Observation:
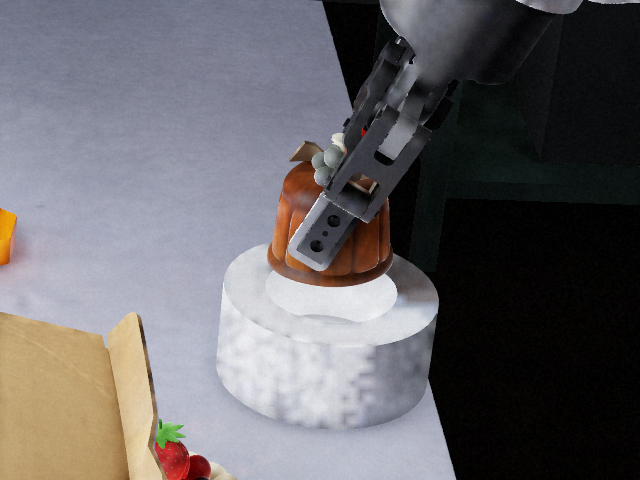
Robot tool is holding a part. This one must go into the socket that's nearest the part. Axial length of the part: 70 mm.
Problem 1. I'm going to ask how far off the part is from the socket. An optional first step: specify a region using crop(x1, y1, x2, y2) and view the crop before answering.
crop(200, 60, 490, 350)
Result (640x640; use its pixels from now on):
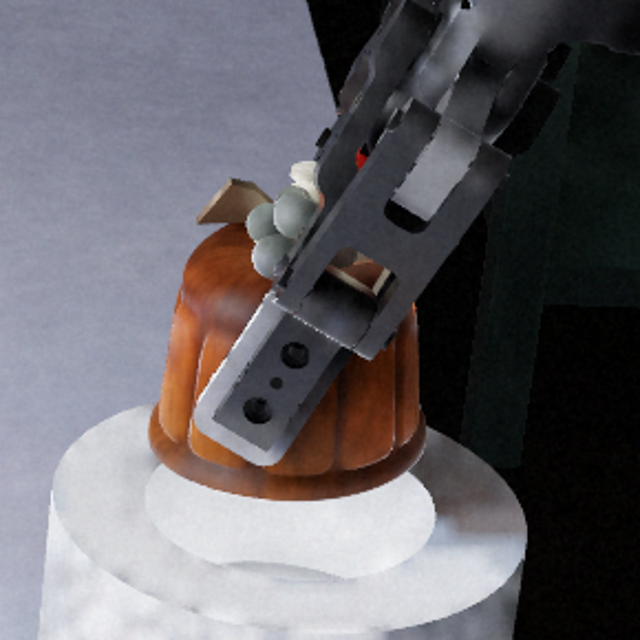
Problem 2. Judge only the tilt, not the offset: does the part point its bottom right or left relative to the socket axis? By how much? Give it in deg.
Right, 4 degrees
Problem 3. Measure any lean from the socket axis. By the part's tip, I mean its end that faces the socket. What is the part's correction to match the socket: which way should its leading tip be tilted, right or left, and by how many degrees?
Left, 4 degrees
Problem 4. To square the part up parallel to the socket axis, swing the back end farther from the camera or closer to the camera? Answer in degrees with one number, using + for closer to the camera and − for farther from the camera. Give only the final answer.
1
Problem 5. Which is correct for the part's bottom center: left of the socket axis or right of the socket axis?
Left
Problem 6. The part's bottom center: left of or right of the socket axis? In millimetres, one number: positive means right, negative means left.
-2.4
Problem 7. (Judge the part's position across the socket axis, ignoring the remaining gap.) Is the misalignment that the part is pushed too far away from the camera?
Yes
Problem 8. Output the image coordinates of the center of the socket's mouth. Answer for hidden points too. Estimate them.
(290, 505)
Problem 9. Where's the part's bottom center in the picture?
(287, 440)
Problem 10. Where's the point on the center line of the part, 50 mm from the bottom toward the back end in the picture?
(296, 241)
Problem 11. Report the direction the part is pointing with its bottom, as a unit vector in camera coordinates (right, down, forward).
[-0.04, 0.89, 0.46]
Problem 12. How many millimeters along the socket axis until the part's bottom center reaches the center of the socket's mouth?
7.9 mm
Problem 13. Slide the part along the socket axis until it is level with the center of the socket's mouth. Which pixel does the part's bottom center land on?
(283, 470)
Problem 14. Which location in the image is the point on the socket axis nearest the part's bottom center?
(294, 474)
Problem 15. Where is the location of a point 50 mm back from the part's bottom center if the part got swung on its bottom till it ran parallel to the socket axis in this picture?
(310, 244)
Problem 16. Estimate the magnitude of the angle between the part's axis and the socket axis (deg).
4 degrees
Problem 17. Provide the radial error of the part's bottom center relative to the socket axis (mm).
15.5 mm
